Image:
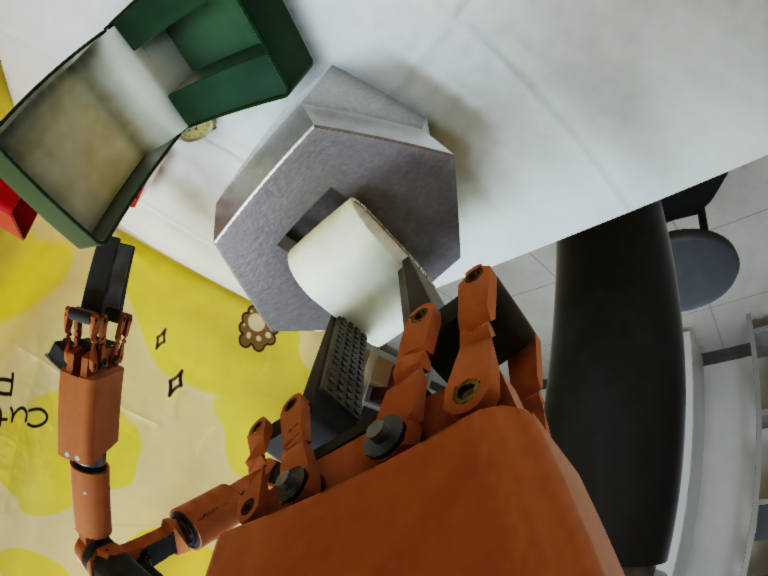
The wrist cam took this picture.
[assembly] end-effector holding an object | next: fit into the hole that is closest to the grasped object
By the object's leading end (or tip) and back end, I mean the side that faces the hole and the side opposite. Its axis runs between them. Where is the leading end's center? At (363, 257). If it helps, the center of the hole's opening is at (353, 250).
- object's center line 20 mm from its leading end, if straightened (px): (374, 280)
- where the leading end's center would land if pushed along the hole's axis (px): (360, 251)

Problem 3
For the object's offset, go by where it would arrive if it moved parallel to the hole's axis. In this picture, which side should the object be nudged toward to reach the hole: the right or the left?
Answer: It should be nudged toward the left.

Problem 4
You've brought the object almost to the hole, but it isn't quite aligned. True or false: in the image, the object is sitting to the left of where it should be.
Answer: False
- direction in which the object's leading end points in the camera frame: [-0.20, -0.58, 0.79]

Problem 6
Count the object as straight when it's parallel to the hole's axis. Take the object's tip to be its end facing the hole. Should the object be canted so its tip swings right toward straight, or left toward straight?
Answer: Left

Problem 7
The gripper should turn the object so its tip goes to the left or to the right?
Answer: So the tip goes to the left.

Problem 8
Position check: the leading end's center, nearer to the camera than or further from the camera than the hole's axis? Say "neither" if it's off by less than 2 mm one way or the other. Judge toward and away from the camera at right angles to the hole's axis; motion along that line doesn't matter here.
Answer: further

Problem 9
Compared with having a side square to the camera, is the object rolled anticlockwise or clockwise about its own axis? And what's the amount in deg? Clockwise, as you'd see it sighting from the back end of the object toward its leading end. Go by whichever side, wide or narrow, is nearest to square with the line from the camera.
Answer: 26 degrees anticlockwise
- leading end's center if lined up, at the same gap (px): (355, 255)

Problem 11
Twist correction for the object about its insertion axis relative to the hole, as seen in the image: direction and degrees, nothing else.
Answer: counterclockwise 5°

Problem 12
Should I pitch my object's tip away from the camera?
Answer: No.

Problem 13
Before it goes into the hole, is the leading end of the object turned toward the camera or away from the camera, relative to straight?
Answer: away
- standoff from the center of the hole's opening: 5.3 mm
